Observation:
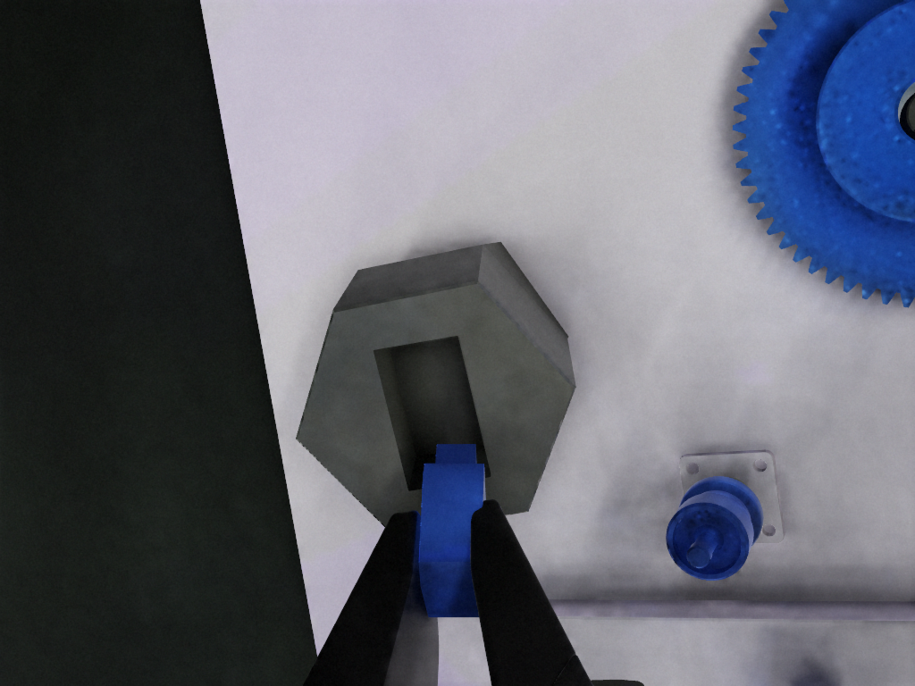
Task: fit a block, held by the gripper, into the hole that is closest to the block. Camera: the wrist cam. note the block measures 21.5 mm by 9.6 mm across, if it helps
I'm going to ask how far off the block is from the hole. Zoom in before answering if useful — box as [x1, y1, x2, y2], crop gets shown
[230, 186, 730, 686]
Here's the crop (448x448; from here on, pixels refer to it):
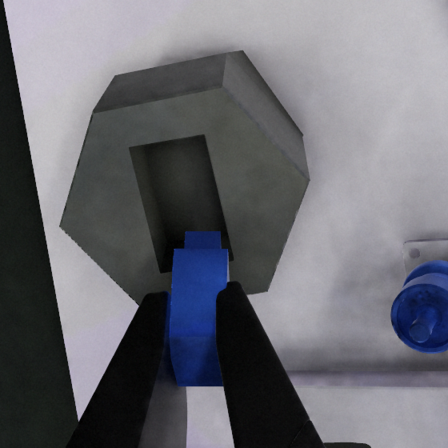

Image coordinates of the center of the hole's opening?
(182, 204)

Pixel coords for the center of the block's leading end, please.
(205, 274)

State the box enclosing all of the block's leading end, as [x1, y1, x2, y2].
[185, 230, 224, 316]

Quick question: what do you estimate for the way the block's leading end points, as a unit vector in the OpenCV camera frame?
[0.04, -0.40, 0.92]

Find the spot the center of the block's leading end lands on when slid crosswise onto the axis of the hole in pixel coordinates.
(178, 222)

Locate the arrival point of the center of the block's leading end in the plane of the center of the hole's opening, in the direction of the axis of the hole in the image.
(207, 254)

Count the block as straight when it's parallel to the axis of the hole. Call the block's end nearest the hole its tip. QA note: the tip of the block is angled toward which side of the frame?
Left

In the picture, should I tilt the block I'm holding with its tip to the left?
No

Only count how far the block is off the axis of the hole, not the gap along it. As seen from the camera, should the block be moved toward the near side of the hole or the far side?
near

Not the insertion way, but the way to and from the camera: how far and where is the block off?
9.6 mm too far from the camera

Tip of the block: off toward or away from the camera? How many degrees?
Toward, 6°

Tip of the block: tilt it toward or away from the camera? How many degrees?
Away, 6°

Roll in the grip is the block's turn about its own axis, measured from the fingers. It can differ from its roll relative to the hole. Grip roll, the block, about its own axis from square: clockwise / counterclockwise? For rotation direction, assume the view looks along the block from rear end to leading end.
Clockwise

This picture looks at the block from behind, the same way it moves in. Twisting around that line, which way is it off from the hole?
Clockwise.

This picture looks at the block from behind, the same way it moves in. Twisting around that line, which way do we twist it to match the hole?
Counterclockwise.

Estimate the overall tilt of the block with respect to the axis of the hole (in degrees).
6°
